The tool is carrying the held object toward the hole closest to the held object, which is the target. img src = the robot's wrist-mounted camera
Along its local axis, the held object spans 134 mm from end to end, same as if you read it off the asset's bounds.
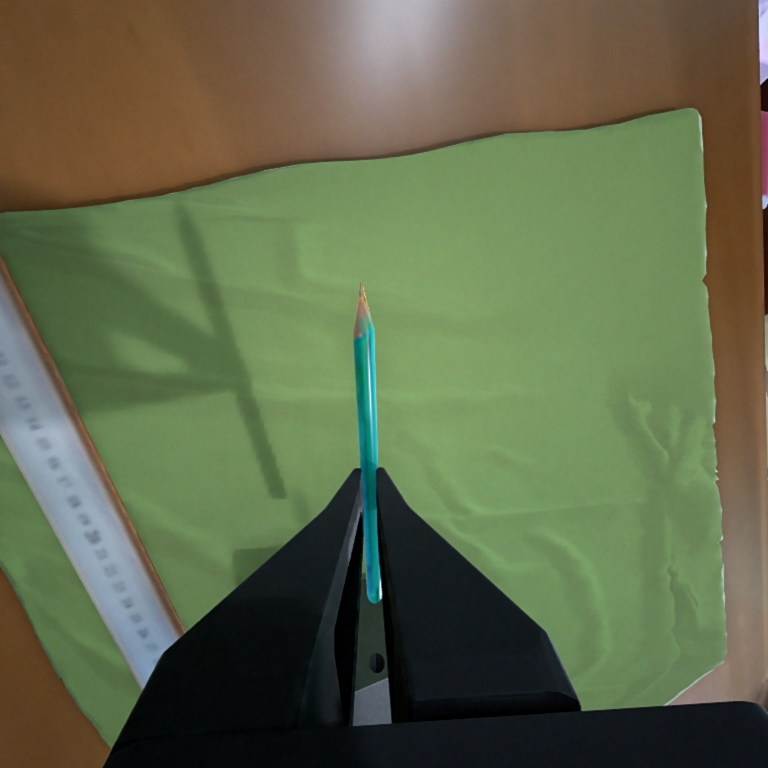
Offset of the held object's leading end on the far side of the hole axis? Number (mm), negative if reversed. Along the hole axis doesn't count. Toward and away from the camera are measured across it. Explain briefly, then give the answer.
Leading end at (374, 595), hole at (376, 662)
Gap along the axis ≈ 32.7 mm
Pushed straight in, it lands at (376, 658)
Its miss has a component of 4.1 px further from the camera
Scale that way ≈ 2.3 px/mm
Offset = 4.1 / 2.3 = 1.8 mm
Answer: +1.8

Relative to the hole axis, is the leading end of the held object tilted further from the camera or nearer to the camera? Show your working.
If it were straight, the held object would be seen about 47° from end-on
It's seen about 33° from end-on
Its tail end leans 47 - 33 = 14° nearer to the camera, so its leading end points further from the camera
Answer: Further

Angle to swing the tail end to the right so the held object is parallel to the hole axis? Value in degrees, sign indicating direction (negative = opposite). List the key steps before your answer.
Leading end at (374, 595)
50 mm back along its center line: (370, 509)
If it were straight, that would be at (371, 491)
The difference has a component of 1.3 px to the left
At about 2.45 px/mm, that's 1.3 / 2.45 = 0.5 mm
Its tail end leans asin(0.5 / 50) = 1° that way, so its leading end points to the right
Answer: +1
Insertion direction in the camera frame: [0.02, 0.99, 0.14]
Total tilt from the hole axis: 13°
